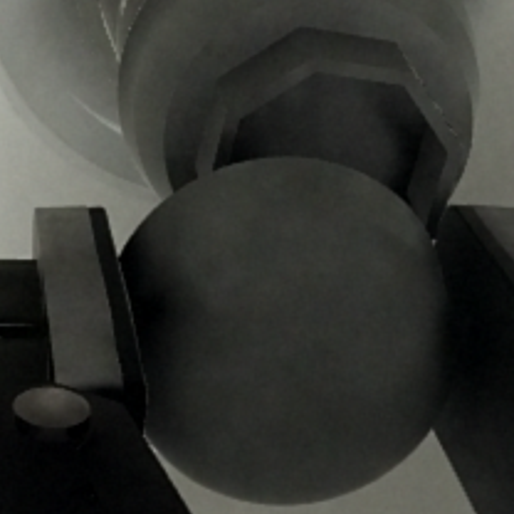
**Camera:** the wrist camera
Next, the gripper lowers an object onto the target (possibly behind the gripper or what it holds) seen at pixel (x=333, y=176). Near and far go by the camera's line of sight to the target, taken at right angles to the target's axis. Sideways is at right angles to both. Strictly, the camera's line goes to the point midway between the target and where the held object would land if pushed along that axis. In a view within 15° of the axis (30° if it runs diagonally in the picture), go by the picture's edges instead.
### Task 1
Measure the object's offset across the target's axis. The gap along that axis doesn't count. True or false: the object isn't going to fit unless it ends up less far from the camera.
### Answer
True
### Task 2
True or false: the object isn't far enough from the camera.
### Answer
False
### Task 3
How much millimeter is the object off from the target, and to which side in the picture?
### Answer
9.4 mm to the left
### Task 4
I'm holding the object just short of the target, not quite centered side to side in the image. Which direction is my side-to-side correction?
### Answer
Rightward.
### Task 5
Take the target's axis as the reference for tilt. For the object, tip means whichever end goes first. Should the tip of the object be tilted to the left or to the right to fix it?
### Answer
The tip should be tilted to the right.
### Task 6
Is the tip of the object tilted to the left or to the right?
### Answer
The tip is tilted to the left.
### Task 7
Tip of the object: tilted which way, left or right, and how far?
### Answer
2° to the left
